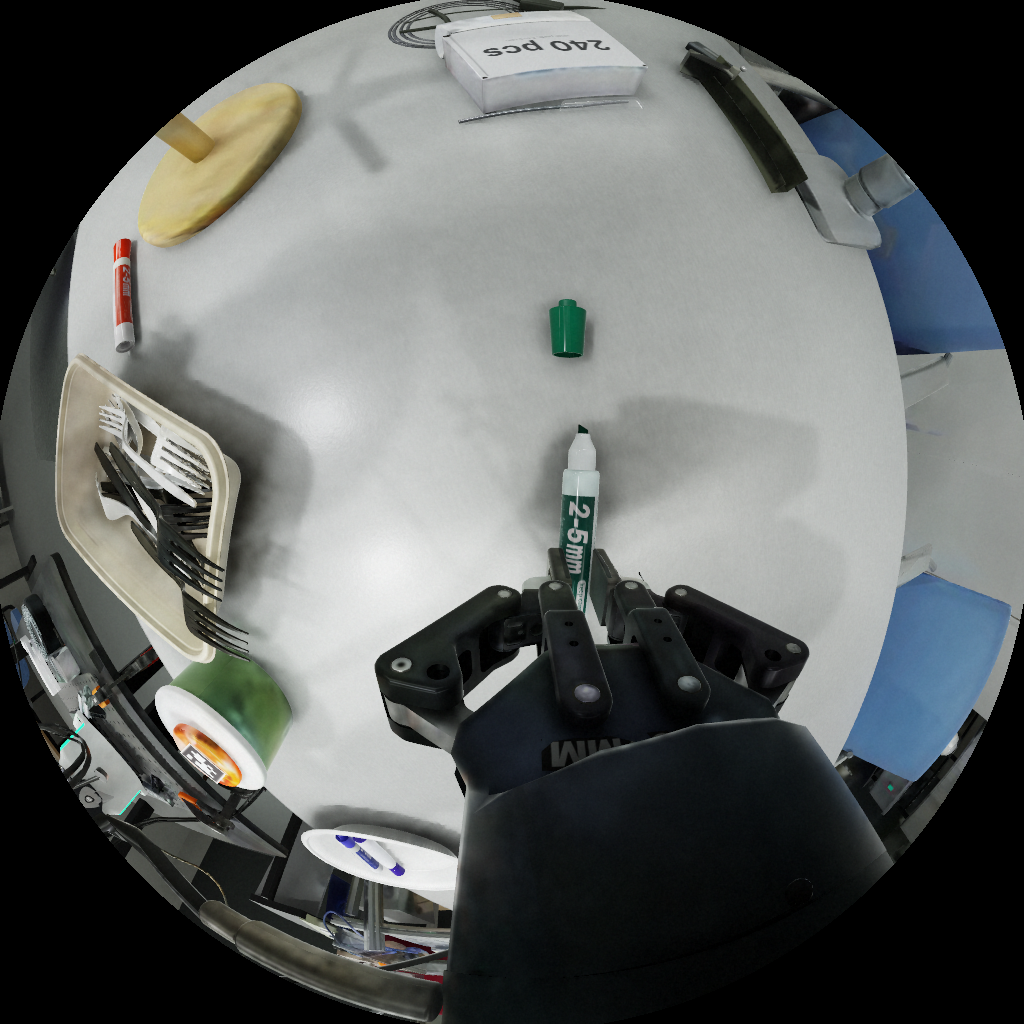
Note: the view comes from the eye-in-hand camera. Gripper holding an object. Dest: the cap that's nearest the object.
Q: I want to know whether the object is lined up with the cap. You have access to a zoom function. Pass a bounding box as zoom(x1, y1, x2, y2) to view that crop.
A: zoom(490, 340, 690, 540)
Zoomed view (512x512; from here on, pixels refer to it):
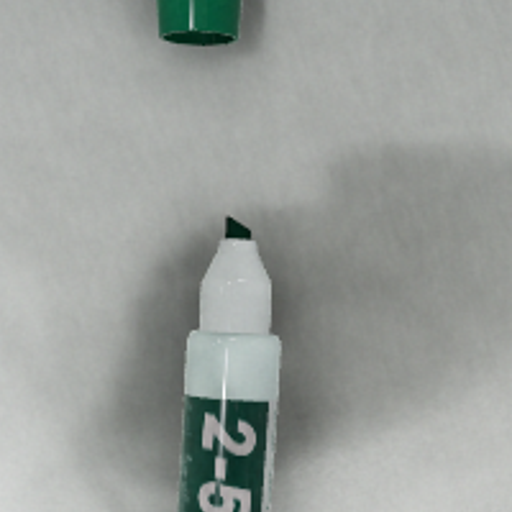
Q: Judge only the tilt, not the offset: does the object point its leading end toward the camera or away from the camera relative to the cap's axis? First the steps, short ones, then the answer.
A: Leading end at (233, 215)
50 mm back along its center line: (220, 484)
If it were straight, that would be at (222, 476)
The difference has a component of 9.0 px toward the camera
At about 1.48 px/mm, that's 9.0 / 1.48 = 6.1 mm
Its tail end leans asin(6.1 / 50) = 7° that way, so its leading end points away from the camera
Answer: Away
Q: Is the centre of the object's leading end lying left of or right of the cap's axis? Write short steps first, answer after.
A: Leading end at (233, 215), cap at (198, 38)
Gap along the axis ≈ 34.1 mm
Pushed straight in, it lands at (236, 35)
Its miss has a component of 37.8 px right
Scale that way ≈ 5.34 px/mm
Offset = 37.8 / 5.34 = 7.1 mm
Answer: Right
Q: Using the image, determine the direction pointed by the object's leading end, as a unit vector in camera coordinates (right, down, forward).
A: [0.04, -0.99, -0.13]
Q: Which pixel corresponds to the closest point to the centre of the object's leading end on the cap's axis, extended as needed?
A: (196, 214)
